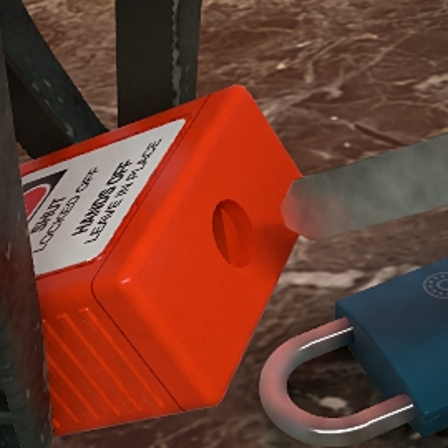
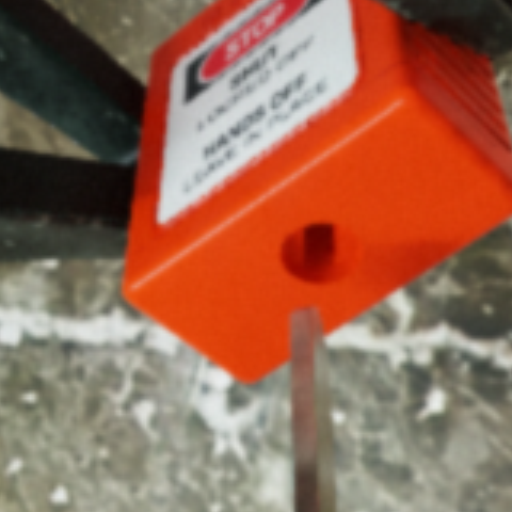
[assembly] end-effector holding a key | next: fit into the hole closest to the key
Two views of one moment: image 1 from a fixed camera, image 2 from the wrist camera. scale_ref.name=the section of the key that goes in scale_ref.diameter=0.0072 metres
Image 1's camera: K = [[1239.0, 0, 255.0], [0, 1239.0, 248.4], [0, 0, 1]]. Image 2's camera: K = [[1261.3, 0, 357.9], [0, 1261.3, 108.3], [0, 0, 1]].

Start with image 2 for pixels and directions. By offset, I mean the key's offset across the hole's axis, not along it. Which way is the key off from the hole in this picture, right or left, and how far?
Left, 1.6 mm
